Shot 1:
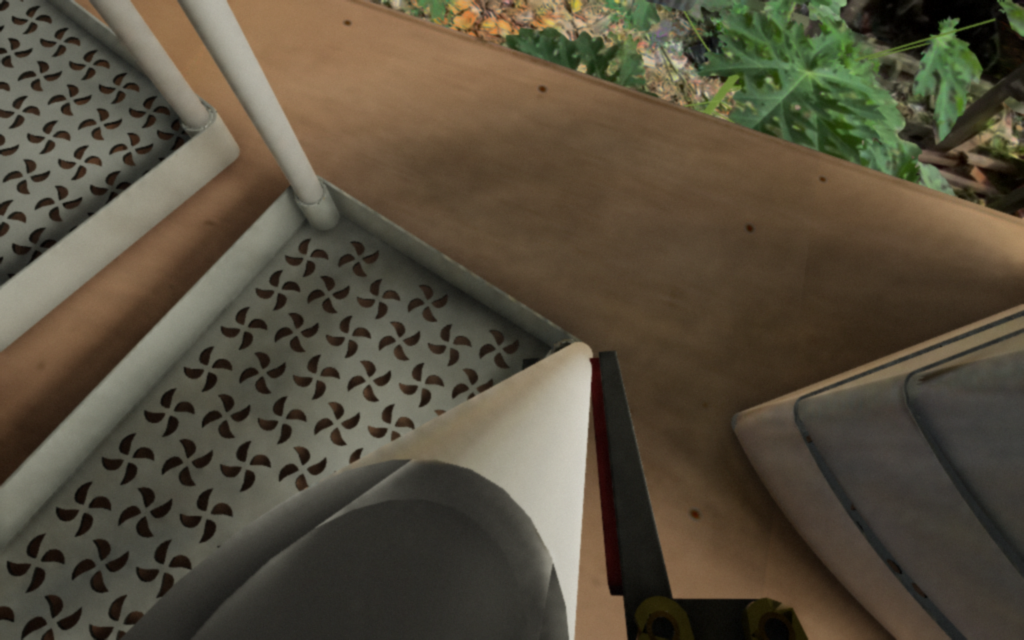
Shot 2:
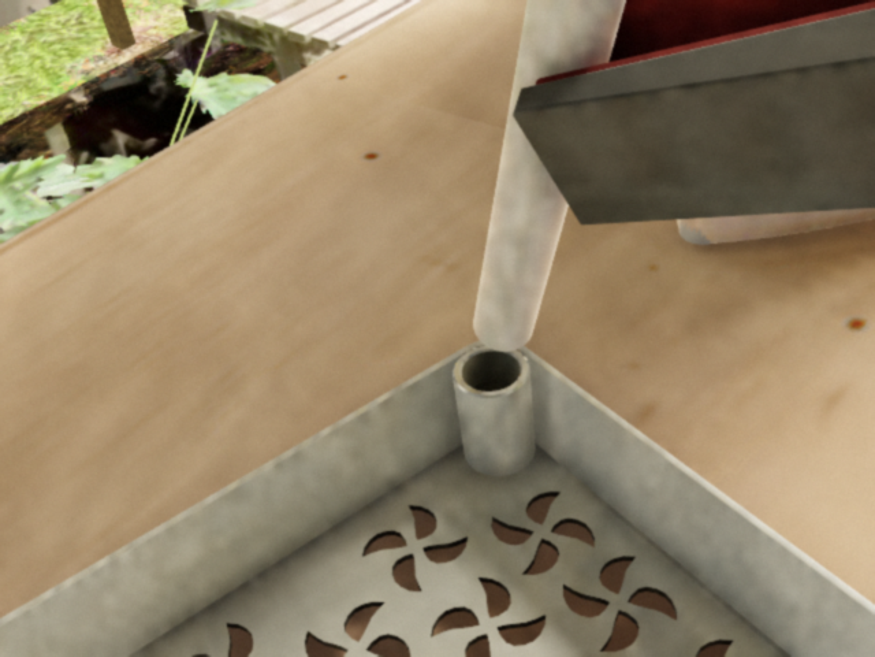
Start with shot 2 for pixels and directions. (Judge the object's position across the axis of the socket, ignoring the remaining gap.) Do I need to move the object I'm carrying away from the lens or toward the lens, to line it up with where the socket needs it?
I need to move it toward the lens.
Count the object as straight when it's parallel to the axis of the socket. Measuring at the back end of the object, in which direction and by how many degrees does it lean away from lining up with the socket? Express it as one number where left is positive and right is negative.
-9°
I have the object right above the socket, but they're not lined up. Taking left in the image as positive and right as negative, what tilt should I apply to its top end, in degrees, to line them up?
9°
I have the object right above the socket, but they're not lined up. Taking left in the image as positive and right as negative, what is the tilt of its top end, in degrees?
-9°
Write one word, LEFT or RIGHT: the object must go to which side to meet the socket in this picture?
LEFT
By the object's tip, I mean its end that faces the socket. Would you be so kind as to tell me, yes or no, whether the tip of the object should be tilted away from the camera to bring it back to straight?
No
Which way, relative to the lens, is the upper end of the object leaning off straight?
Toward the lens
